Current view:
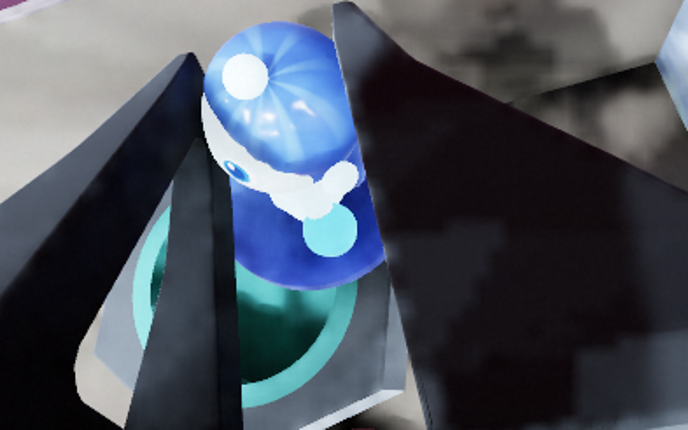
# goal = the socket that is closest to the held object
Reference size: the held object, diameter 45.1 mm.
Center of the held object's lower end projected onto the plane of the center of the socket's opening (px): (325, 201)
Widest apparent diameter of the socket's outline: 204 px
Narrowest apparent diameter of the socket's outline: 181 px
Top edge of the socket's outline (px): (244, 184)

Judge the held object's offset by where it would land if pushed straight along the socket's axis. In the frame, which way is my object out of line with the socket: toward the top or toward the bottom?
top
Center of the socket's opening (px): (239, 279)
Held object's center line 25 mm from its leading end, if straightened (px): (273, 143)

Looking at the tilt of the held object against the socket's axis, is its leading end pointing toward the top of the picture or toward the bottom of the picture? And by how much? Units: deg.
Up, 1.2°
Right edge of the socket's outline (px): (337, 274)
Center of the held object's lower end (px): (312, 187)

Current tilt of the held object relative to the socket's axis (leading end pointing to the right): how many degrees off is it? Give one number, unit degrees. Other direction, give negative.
-5.0

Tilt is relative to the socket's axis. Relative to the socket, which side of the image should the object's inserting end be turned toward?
Right
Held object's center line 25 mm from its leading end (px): (285, 145)
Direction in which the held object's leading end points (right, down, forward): [0.18, 0.32, 0.93]

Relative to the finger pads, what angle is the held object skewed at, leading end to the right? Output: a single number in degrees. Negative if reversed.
0.2

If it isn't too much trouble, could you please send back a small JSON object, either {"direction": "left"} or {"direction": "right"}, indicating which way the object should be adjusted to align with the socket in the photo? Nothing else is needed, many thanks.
{"direction": "left"}

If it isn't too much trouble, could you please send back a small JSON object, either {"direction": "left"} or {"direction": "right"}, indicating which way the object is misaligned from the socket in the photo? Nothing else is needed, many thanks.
{"direction": "right"}
